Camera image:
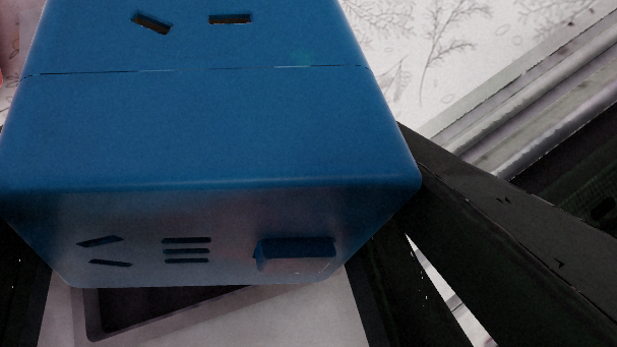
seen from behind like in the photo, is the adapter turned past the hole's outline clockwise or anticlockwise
clockwise

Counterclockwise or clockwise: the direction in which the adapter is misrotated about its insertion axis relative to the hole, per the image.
clockwise

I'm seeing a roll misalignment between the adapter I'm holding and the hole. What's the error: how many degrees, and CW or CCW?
13° CW

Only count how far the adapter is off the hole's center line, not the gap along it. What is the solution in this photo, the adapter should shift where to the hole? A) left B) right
A

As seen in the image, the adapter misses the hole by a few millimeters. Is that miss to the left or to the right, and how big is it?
To the right, 3.5 mm

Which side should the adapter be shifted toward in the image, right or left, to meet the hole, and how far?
Left, 3.5 mm

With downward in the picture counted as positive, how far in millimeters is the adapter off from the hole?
-1.2 mm

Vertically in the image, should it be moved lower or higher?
Lower

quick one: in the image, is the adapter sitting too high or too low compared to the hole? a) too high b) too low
a

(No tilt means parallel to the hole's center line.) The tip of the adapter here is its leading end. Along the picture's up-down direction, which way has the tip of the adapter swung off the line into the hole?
Downward
